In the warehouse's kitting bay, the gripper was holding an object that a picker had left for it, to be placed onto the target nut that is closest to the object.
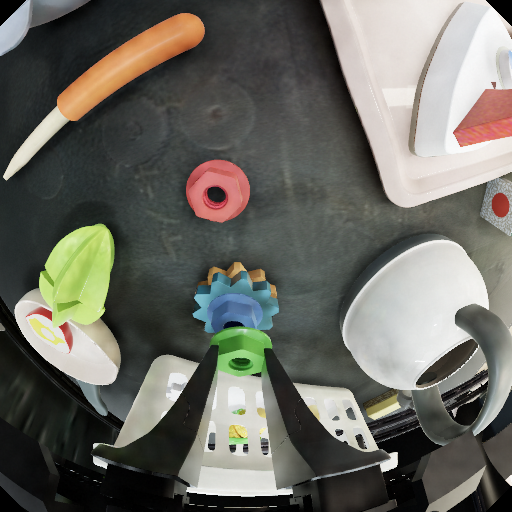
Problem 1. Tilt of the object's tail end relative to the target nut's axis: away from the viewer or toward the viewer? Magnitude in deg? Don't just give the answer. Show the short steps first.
If it were straight, the object would be seen about 53° from end-on
It's seen about 53° from end-on
Its tail end leans 53 - 53 = 0°
Answer: 0°
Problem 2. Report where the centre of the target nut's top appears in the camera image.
(234, 328)
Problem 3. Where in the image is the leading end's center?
(240, 346)
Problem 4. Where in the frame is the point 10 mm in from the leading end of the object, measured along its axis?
(240, 361)
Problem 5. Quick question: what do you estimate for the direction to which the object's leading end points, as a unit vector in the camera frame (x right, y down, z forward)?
[-0.04, -0.52, 0.85]
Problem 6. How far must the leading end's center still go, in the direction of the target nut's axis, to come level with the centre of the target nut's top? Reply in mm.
10.4 mm
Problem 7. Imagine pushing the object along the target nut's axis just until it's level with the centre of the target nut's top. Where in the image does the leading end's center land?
(241, 332)
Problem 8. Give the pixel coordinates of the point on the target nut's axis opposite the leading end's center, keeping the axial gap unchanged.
(233, 342)
